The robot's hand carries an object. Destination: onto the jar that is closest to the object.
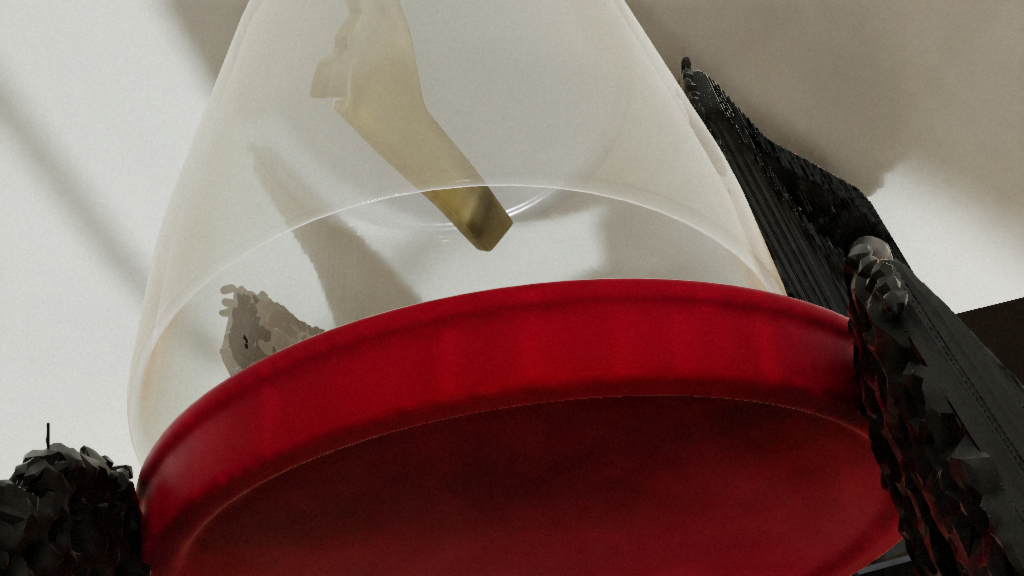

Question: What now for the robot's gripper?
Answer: Tilt the object's rear end 9° towards the camera, pivoting on its leading end. Shift the object 6.8 mm left. Then guide it straight on.
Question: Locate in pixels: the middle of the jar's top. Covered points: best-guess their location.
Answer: (476, 436)
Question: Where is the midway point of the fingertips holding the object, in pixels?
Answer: (448, 383)
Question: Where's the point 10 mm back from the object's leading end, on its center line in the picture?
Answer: (545, 570)
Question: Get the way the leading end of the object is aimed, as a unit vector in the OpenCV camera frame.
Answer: [-0.12, -0.81, 0.57]
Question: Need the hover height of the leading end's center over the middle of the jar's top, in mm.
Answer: 10.1 mm
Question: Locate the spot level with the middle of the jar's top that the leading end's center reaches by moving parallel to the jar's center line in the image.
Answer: (525, 434)
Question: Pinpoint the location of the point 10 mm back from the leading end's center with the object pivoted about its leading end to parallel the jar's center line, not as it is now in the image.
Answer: (545, 565)
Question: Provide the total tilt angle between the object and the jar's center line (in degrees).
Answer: 9°
